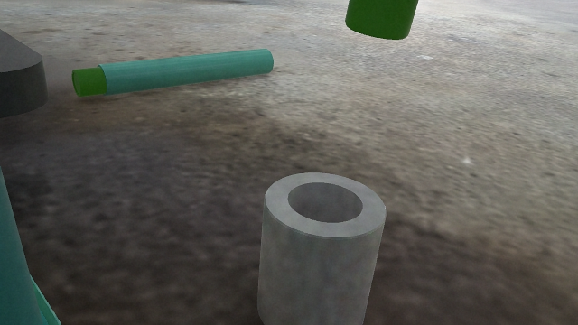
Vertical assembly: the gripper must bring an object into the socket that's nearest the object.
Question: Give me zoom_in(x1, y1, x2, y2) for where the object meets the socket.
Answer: zoom_in(190, 0, 490, 300)
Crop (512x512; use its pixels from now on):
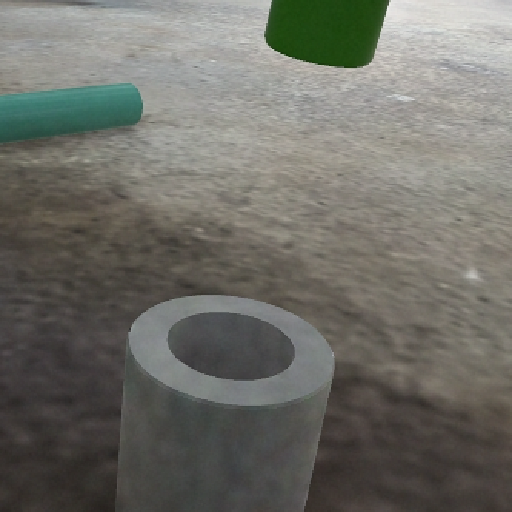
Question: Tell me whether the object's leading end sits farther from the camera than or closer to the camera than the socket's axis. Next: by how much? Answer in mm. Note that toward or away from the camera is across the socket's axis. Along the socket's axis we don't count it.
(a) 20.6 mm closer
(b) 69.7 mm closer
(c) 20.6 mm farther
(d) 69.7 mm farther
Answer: c
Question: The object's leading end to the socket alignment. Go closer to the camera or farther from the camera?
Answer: Closer
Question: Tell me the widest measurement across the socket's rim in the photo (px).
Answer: 130 px
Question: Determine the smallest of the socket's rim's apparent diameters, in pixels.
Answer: 67 px
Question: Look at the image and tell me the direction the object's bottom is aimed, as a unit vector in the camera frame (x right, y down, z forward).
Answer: [-0.15, 0.85, 0.51]
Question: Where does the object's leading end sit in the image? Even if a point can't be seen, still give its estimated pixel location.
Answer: (317,51)
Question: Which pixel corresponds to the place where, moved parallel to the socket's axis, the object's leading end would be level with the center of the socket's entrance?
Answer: (276,299)
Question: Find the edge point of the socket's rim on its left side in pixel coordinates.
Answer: (167,333)
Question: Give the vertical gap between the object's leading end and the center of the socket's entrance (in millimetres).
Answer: 51.1 mm
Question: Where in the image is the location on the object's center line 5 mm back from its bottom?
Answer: (324,23)
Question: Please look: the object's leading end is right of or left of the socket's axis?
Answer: Right
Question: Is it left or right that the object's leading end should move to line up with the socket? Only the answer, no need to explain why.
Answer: Left
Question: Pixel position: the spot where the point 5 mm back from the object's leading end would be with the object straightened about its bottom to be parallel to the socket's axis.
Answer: (322,22)
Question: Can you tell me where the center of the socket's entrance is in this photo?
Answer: (230,343)
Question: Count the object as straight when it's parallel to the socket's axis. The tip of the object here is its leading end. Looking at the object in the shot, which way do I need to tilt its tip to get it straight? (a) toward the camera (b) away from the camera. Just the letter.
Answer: a
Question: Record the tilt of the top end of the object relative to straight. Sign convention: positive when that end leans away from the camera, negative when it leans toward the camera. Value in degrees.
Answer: -3°
